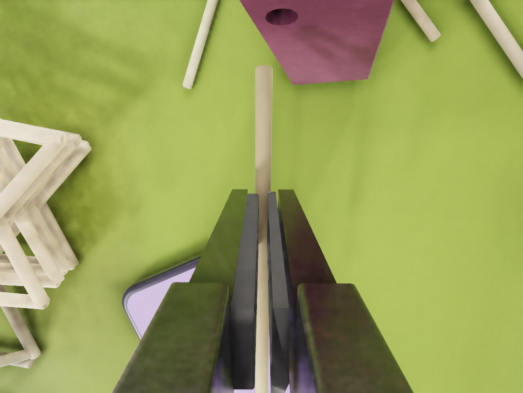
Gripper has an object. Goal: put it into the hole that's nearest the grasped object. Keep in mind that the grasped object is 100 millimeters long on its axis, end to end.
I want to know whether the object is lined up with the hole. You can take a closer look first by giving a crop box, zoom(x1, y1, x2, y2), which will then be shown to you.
zoom(120, 0, 410, 290)
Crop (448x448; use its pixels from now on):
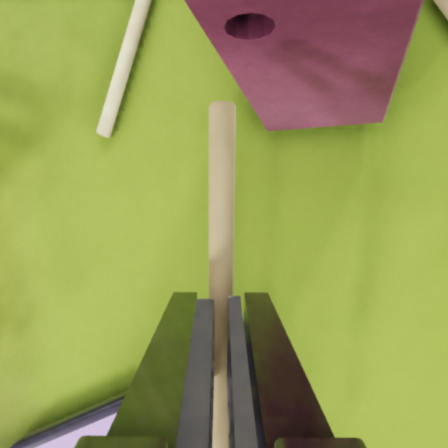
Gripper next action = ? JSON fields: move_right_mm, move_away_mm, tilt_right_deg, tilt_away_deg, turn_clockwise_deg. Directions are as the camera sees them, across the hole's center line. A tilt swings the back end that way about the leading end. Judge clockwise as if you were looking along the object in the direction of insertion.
{"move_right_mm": 4.2, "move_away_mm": 2.2, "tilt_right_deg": 1, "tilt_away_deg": -7, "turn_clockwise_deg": 0}
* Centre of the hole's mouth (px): [249, 27]
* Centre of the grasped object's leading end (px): [222, 102]
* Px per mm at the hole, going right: 6.4
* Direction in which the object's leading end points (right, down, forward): [0.01, -0.97, -0.25]
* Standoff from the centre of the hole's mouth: 11.9 mm
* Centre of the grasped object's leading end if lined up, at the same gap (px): [249, 106]
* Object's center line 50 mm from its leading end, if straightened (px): [222, 412]
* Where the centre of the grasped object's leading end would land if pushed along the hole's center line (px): [222, 20]
